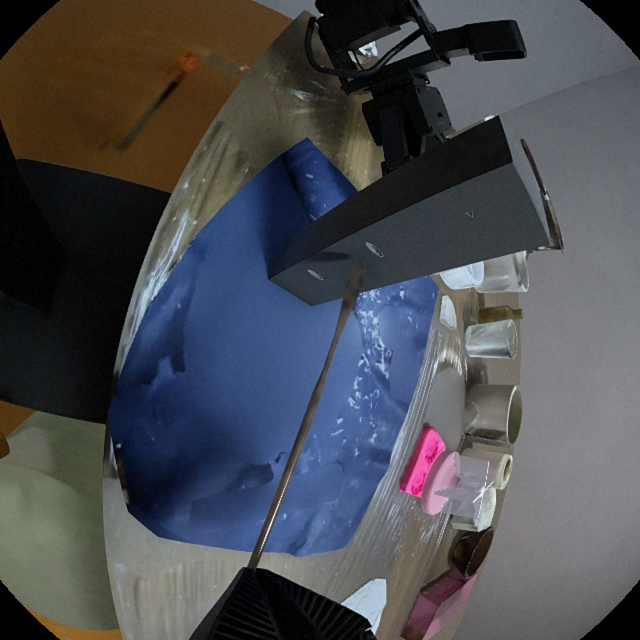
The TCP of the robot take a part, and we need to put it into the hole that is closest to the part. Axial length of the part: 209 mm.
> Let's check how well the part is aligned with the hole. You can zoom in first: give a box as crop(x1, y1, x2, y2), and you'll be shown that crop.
crop(310, 230, 420, 340)
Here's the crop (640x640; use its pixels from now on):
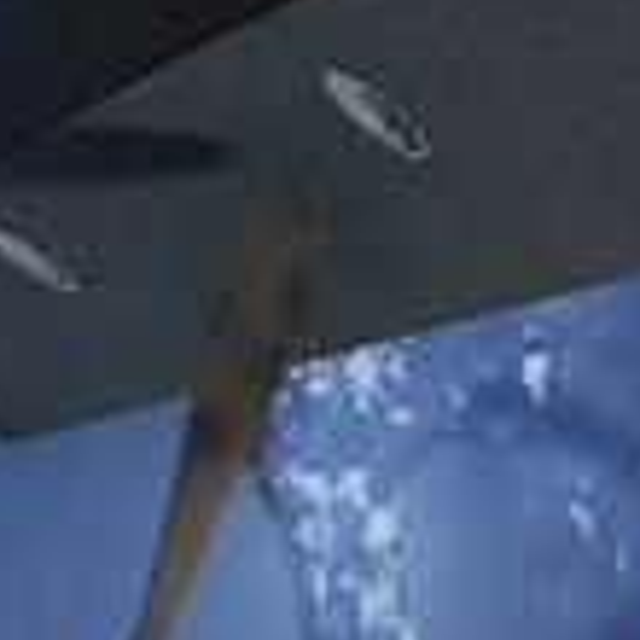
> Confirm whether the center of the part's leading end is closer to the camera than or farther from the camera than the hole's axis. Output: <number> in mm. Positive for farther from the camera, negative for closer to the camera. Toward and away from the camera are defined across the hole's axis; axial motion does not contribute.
+6.5
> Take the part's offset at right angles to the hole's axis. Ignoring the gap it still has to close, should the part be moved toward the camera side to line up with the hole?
Yes
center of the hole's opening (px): (377, 116)
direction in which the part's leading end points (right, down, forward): [0.32, -0.88, 0.36]
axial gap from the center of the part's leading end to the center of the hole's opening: 4.6 mm
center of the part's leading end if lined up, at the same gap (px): (365, 158)
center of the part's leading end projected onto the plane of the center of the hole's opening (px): (315, 142)
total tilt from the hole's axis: 1 degree
